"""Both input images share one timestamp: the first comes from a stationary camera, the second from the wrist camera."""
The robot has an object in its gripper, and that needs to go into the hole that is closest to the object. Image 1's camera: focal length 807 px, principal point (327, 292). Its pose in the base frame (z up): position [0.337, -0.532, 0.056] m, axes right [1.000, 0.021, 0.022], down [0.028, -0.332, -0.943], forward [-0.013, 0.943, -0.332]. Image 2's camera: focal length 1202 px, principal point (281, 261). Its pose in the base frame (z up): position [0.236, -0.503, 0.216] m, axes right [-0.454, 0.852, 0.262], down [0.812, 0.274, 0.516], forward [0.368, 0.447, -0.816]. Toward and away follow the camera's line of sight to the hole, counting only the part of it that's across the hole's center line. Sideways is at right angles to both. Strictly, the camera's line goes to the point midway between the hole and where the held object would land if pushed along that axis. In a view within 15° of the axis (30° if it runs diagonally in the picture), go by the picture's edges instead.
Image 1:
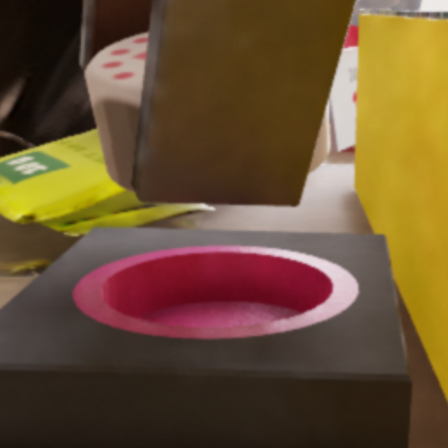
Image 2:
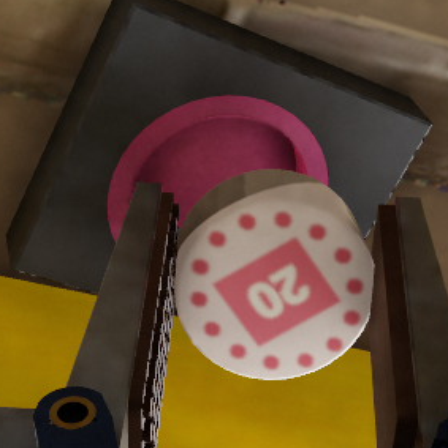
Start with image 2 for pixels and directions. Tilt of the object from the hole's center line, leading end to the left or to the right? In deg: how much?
Right, 6°
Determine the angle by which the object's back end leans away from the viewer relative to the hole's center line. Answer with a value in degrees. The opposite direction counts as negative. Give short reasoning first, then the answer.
If it were straight, the object would be seen about 35° from end-on
It's seen about 23° from end-on
Its back end leans 35 - 23 = 12° toward the viewer, so its leading end points away from the viewer
Answer: -12
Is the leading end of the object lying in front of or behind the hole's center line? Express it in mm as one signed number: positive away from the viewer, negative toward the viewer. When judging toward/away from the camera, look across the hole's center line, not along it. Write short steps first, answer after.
Image 2: leading end at (269, 258), hole at (220, 199)
Image 1: leading end at (219, 151), hole at (219, 284)
Let g be the gap along the axis, d the offset away from image 2's camera, and s the offset to the right in image 2
s ≈ 3.6 mm
In image 2 it looks 13.7 mm out along the axis: 0.52 g + 0.85 d - 0.01 s = 13.7
In image 1 it looks 20.8 mm out along the axis: 0.95 g + 0.21 d + 0.25 s = 20.8
Solving: g = 20.1 mm, d = 3.9 mm
Answer: +3.9
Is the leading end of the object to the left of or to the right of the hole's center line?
Right
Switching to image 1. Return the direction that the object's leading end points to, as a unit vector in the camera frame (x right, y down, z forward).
[0.05, 0.84, 0.54]
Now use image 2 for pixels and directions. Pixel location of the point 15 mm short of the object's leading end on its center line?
(276, 291)
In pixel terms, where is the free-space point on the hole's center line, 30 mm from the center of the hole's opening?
(257, 279)
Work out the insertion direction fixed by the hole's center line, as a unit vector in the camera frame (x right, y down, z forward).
[-0.26, -0.52, 0.82]
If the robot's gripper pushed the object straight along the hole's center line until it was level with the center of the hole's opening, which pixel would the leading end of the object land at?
(243, 206)
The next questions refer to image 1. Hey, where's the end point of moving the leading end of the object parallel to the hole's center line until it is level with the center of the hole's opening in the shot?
(222, 274)
